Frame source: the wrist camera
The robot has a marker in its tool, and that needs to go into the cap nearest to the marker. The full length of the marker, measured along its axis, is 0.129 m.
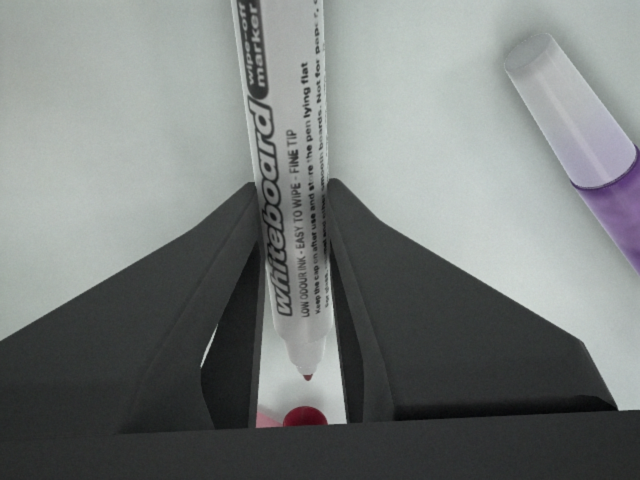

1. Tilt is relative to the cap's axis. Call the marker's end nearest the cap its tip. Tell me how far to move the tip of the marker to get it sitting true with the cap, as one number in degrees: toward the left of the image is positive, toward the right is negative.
6°
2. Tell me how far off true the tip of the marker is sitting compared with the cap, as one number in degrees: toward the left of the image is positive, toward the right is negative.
-6°
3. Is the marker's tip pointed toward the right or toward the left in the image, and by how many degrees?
Toward the right, 6°
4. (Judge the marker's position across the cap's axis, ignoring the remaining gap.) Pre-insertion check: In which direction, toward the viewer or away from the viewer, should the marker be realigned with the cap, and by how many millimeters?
Away from the viewer, 2.0 mm
